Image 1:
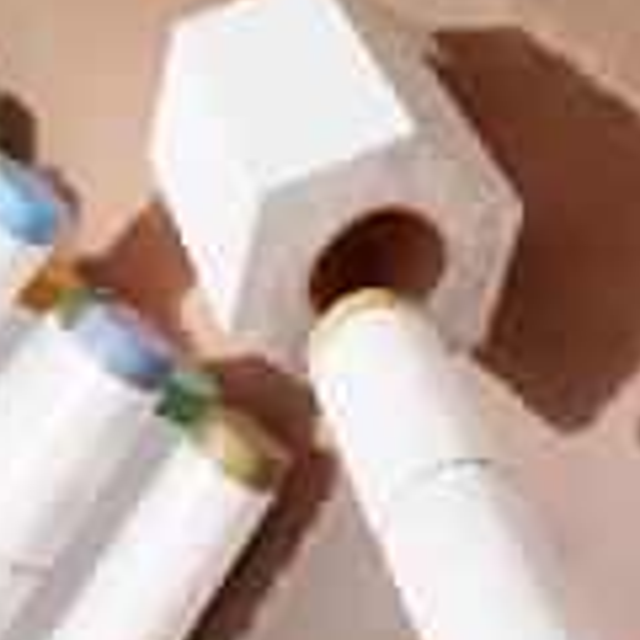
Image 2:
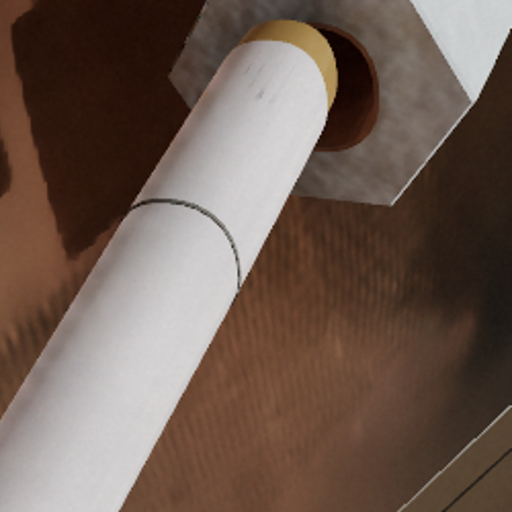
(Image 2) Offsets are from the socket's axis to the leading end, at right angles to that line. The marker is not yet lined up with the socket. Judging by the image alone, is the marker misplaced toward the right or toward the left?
Toward the left
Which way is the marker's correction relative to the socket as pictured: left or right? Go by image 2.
Right
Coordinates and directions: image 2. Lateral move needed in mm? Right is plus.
4 mm
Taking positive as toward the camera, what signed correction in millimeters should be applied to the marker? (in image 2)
-5 mm
